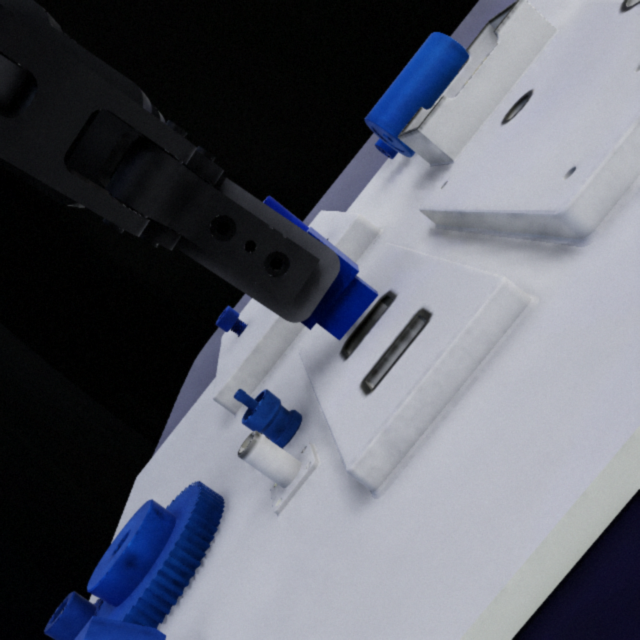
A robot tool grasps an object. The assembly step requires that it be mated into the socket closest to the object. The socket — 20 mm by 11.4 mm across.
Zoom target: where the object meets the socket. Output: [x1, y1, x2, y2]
[320, 260, 450, 390]
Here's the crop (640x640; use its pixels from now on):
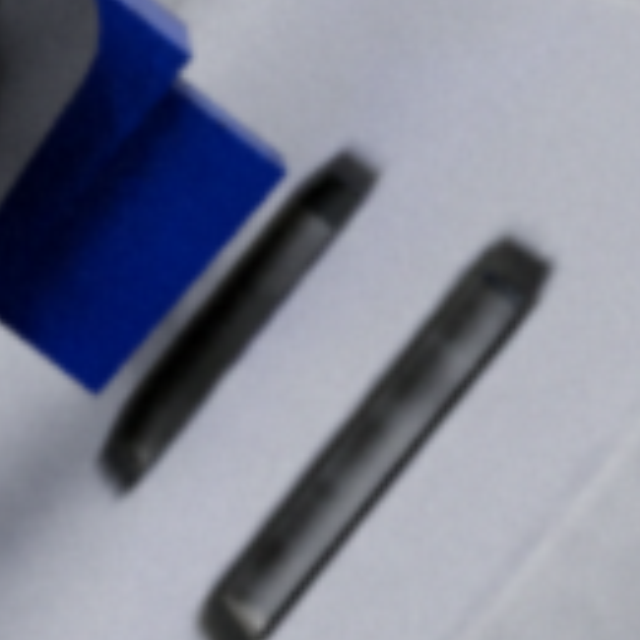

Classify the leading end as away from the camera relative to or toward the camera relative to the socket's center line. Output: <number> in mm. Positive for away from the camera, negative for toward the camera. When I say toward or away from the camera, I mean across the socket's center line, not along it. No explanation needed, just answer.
-0.7

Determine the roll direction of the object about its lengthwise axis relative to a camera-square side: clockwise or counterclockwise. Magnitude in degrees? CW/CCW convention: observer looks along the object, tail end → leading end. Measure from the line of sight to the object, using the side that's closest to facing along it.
Clockwise, 9 degrees

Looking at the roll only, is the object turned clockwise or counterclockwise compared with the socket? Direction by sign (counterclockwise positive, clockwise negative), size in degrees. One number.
-8
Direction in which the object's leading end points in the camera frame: [0.78, 0.62, 0.11]
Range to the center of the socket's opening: 20.1 cm

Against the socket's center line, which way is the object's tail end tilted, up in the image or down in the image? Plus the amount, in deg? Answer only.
0 degrees
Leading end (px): (190, 272)
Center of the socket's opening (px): (231, 315)
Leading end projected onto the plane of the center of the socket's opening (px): (239, 311)

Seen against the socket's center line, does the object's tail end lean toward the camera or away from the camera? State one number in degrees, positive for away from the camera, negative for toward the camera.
4

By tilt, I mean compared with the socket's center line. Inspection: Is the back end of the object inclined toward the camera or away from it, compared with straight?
The back end is inclined 4° away from the camera.

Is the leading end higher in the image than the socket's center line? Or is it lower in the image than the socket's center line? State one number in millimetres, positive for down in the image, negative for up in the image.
-0.5
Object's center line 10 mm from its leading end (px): (54, 163)
